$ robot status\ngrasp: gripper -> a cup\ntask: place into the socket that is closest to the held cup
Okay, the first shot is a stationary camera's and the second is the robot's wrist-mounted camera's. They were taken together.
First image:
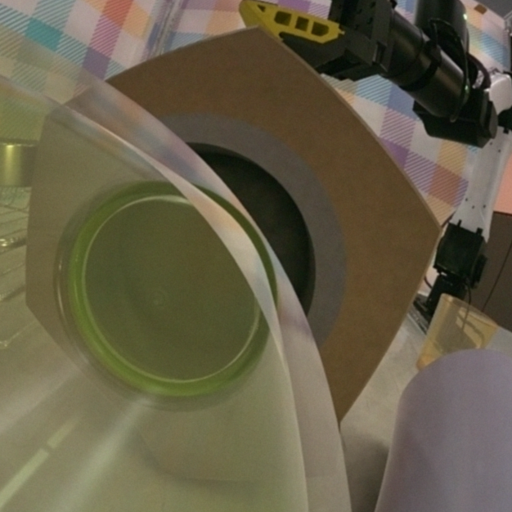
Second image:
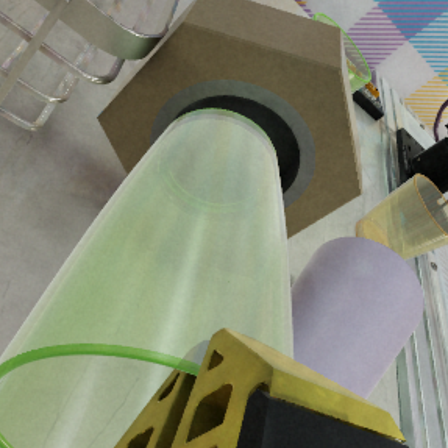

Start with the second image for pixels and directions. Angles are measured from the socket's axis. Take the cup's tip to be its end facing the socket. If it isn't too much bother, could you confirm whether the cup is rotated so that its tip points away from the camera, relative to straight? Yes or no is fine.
Yes
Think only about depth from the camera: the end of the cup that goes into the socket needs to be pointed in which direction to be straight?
Toward the camera
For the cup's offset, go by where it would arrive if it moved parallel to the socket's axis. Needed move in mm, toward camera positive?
4 mm
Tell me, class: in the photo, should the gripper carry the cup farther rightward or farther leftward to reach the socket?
It should carry it farther rightward.
